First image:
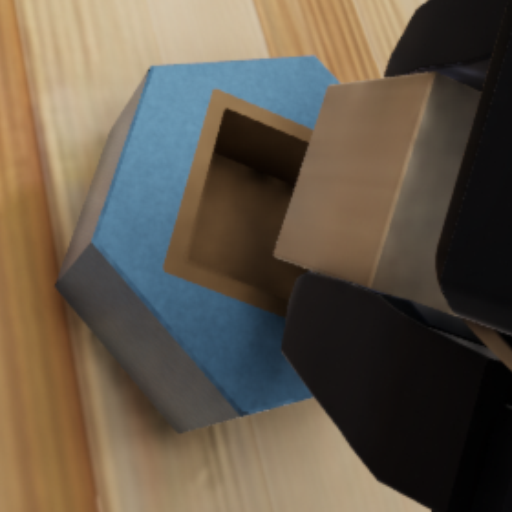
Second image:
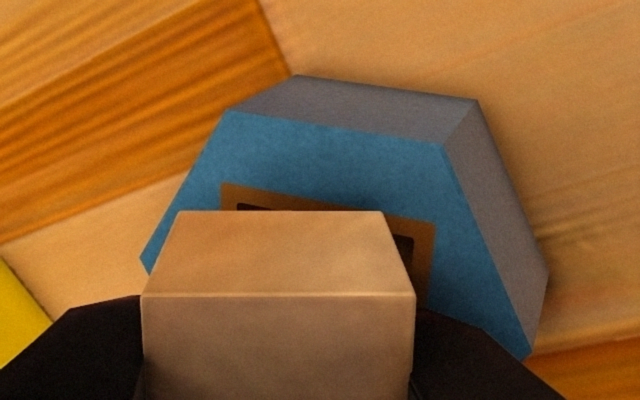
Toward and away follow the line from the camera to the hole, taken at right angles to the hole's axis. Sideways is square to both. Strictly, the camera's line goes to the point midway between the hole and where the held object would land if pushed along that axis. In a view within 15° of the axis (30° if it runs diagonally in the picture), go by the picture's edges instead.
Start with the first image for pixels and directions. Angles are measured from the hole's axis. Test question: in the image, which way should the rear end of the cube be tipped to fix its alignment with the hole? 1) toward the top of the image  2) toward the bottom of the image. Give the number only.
1
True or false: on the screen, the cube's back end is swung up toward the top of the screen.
False
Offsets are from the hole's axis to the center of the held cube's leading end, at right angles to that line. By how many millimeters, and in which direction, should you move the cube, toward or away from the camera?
5.4 mm toward the camera
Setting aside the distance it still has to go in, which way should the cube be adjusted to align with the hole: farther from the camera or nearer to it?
Nearer
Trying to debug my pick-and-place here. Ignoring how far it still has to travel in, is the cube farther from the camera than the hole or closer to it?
Farther
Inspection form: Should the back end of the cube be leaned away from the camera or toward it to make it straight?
The back end should be leaned 15° away from the camera.
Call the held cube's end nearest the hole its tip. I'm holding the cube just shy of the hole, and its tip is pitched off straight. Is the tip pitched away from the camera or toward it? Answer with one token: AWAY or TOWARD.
AWAY
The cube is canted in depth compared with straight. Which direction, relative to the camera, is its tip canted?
Away from the camera
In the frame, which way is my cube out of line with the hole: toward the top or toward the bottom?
bottom
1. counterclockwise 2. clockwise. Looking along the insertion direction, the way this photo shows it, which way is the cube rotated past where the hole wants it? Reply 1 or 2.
1
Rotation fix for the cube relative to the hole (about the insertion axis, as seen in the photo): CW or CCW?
CW
